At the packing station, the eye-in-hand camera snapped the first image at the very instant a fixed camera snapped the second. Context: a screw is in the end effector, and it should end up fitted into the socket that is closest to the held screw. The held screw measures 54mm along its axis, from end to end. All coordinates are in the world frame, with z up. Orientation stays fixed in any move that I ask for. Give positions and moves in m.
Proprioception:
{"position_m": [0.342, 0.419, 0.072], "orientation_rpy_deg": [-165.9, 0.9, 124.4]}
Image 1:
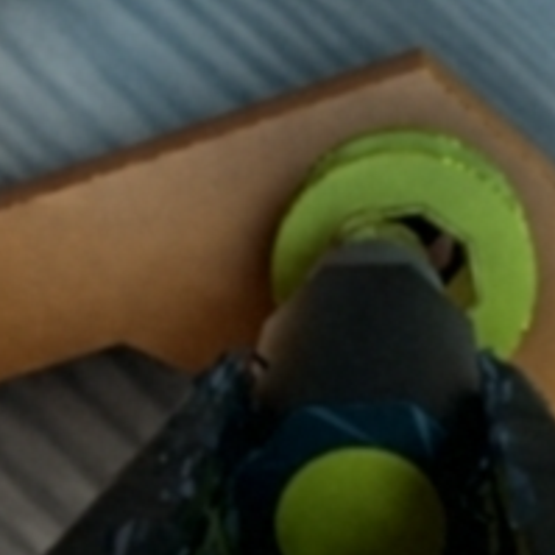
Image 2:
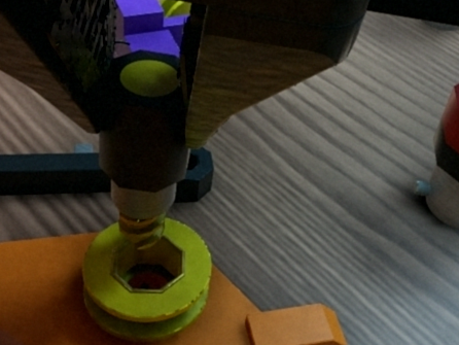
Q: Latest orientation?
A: [-165.9, 0.9, 124.4]

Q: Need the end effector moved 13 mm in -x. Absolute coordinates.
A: [0.329, 0.419, 0.072]
